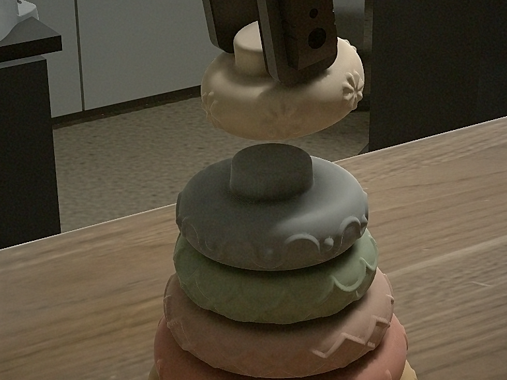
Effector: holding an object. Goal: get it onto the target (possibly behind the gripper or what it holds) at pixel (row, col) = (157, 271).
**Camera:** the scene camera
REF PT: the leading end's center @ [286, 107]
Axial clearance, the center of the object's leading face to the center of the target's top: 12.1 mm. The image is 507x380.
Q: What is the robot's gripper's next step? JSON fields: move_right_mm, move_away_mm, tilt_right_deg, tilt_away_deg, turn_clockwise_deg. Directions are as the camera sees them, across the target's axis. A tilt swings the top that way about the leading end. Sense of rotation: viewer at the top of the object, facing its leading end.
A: {"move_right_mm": -4.6, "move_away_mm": -12.3, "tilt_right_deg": 9, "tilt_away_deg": 6, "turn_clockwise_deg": 0}
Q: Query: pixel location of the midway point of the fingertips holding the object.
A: [270, 36]
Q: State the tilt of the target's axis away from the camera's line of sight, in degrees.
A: 66°
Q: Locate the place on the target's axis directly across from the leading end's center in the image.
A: [271, 121]
